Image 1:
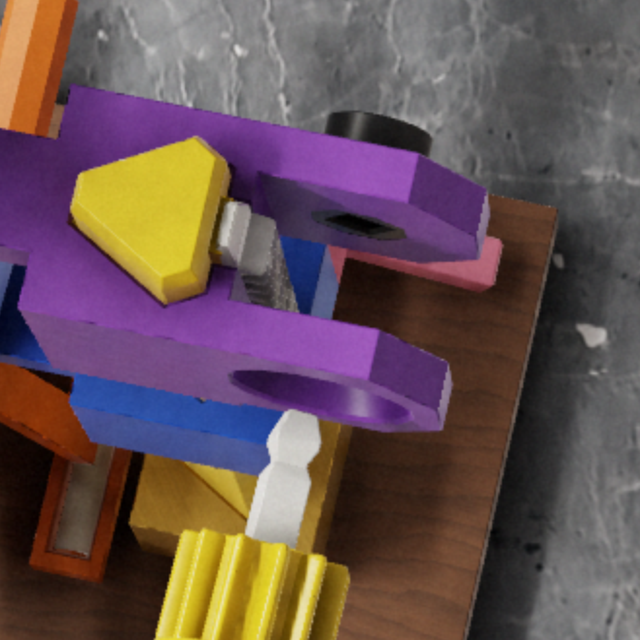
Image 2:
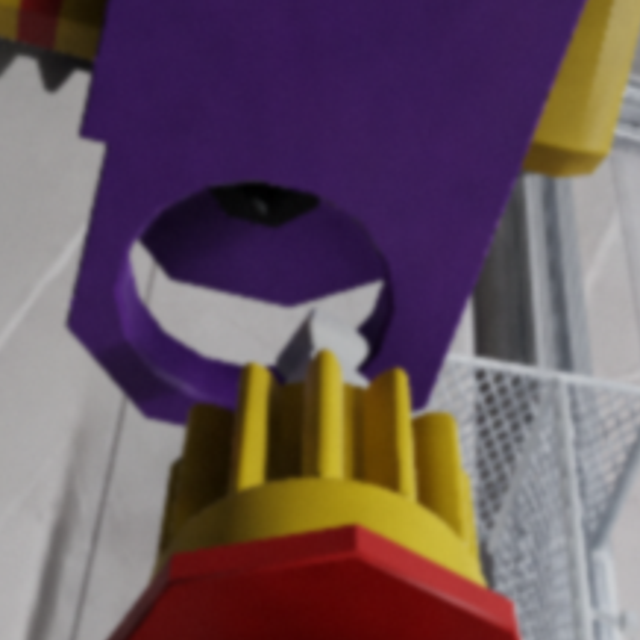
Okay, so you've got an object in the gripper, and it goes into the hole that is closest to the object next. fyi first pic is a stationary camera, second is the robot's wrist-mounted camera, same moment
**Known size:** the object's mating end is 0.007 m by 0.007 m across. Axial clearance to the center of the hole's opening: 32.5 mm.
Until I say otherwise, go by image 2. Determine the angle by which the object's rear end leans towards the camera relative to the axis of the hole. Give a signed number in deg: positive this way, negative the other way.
1
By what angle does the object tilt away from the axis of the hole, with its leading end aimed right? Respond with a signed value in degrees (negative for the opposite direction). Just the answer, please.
0
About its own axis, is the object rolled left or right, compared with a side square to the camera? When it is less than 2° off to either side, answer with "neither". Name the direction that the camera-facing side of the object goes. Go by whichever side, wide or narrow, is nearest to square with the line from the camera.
Right
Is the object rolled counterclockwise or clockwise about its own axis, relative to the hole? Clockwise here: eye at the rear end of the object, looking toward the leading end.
Counterclockwise
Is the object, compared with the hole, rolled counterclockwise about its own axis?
Yes
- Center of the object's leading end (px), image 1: (301, 413)
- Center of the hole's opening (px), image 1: (358, 224)
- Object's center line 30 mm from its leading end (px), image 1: (254, 601)
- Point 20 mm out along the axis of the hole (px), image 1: (331, 347)
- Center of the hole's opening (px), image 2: (266, 172)
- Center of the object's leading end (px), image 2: (322, 329)
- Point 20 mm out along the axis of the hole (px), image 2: (258, 260)
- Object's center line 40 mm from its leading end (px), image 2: (317, 613)
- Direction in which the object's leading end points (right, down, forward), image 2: [0.03, -0.48, 0.87]
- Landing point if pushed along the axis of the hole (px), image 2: (325, 175)
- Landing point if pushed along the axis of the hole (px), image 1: (346, 211)
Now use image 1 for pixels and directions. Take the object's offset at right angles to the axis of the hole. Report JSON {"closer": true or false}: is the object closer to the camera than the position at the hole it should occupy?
{"closer": true}
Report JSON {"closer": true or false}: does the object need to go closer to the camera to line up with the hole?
{"closer": false}
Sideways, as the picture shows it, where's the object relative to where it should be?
Too far left
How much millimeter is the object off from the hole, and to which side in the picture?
2.3 mm to the left
